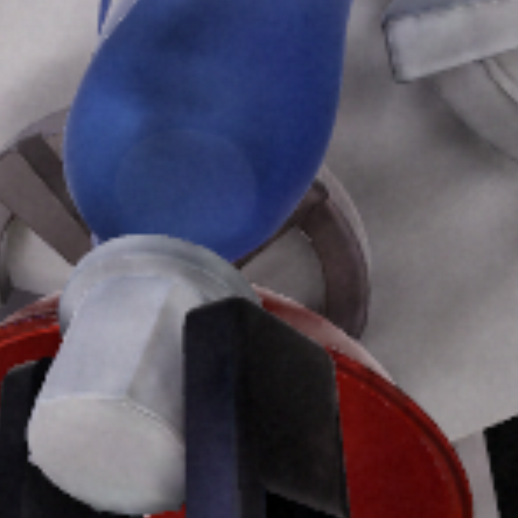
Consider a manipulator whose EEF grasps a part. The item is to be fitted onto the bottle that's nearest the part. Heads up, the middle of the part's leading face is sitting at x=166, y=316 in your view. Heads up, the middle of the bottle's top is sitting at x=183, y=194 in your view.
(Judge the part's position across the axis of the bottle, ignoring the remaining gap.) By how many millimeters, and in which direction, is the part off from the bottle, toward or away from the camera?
5 mm toward the camera

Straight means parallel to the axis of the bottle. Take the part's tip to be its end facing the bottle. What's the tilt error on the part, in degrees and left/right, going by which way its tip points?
8° right
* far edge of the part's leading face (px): x=152, y=386
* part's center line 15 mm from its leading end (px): x=132, y=401
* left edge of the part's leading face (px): x=68, y=288
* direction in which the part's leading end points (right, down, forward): [0.25, -0.60, 0.76]

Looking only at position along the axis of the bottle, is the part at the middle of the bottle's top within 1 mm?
no
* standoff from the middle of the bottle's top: 33 mm
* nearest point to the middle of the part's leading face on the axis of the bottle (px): x=155, y=343
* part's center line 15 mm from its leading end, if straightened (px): x=149, y=406
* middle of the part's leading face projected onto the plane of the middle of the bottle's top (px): x=193, y=169
